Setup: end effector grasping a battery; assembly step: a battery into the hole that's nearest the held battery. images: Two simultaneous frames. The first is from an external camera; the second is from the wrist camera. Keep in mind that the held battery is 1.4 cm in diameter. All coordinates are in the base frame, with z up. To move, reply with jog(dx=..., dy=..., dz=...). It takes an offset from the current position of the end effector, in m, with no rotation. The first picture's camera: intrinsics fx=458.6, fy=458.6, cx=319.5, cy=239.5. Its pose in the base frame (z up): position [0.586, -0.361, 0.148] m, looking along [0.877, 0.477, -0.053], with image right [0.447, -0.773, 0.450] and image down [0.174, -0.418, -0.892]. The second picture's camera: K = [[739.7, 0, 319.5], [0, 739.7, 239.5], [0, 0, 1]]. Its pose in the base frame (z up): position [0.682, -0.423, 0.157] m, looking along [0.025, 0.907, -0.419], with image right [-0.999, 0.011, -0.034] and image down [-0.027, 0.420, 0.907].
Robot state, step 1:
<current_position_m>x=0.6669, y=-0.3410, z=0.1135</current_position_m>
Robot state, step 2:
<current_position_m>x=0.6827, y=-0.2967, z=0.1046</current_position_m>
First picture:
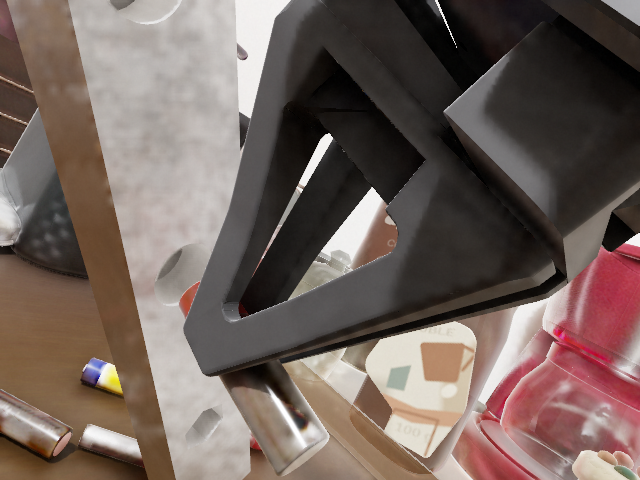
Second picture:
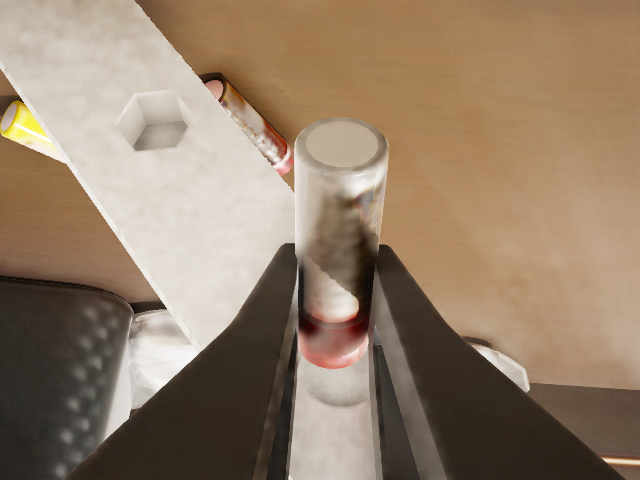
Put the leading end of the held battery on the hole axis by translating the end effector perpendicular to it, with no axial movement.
jog(dx=-0.0019, dy=0.0000, dz=0.0017)
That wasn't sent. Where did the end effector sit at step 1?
x=0.6669, y=-0.3410, z=0.1135
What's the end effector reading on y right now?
-0.2967
